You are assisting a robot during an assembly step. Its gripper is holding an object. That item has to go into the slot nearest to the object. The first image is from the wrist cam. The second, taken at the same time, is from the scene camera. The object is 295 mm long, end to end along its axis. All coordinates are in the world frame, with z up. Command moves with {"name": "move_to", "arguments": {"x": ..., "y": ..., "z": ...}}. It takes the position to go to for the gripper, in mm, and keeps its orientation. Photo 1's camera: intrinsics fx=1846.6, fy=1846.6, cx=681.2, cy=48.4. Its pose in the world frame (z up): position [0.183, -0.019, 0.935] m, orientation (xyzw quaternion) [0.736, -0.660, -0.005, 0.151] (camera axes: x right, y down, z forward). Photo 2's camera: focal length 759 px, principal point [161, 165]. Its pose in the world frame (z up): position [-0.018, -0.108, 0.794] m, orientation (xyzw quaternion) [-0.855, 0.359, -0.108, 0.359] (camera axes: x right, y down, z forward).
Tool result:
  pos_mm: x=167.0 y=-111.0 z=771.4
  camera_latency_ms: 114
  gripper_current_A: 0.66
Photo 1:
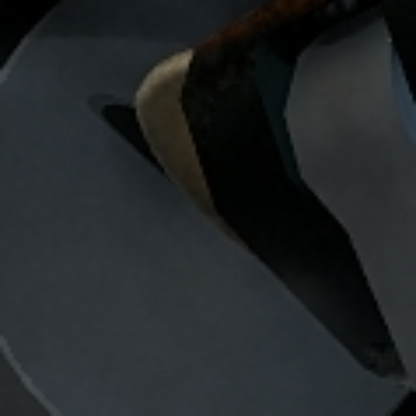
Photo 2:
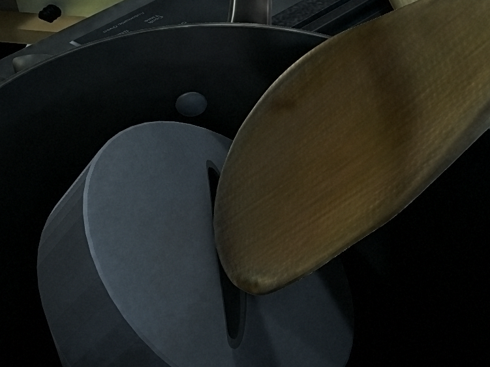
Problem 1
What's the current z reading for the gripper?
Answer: 771.4 mm

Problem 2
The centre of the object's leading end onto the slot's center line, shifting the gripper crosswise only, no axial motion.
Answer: {"name": "move_to", "arguments": {"x": 167.2, "y": -115.1, "z": 769.2}}

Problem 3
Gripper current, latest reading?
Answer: 0.66 A

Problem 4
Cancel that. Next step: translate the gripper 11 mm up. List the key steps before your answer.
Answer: Now at x=167.0 y=-111.0 z=771.4
Move by x=0.0 y=0.0 z=11.0
x: 167.0 + 0.0 = 167.0
y: -111.0 + 0.0 = -111.0
z: 771.4 + 11.0 = 782.4
Answer: {"name": "move_to", "arguments": {"x": 167.0, "y": -111.0, "z": 782.4}}
